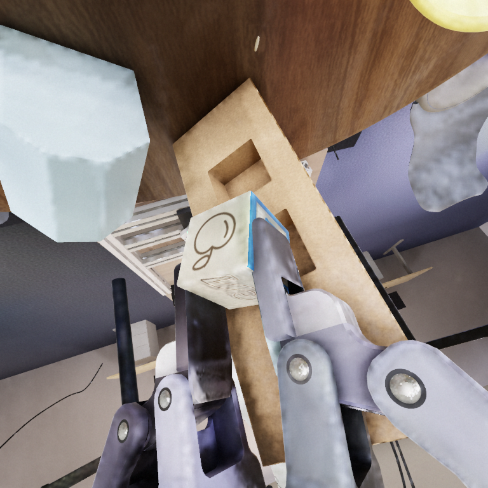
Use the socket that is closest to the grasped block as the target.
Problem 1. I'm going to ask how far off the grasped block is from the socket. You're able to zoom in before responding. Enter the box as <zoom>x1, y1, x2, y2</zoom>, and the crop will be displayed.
<zoom>170, 170, 370, 370</zoom>
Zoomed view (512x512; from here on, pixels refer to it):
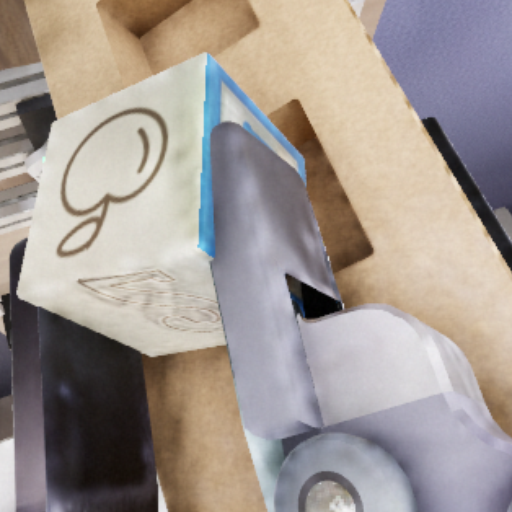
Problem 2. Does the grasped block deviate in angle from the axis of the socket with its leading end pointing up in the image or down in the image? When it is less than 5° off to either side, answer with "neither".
down
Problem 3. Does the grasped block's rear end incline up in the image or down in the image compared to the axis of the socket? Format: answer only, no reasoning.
up
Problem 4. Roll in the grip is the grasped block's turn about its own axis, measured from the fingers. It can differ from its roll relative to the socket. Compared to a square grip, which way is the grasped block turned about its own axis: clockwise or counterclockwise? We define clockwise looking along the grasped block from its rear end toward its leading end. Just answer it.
clockwise
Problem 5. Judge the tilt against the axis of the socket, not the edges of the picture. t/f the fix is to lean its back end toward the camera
true
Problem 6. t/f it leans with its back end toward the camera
false
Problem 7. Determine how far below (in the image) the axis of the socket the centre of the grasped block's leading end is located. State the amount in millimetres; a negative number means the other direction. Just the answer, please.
8.6
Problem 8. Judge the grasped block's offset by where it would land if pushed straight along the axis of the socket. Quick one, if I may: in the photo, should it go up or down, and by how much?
Up, 8.6 mm
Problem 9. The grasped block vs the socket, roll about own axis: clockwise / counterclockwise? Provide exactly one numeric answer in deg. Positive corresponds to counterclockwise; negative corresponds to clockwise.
-15
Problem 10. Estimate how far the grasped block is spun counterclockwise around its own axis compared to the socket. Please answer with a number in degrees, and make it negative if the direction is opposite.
-15
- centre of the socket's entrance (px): (254, 213)
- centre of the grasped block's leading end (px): (228, 257)
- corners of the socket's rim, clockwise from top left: (157, 181), (297, 96), (376, 253), (210, 333)
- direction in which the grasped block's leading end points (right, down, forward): [0.57, 0.46, 0.68]
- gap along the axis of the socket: 5.8 mm
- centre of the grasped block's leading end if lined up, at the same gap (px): (240, 206)
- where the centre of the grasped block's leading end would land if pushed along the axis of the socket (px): (243, 263)
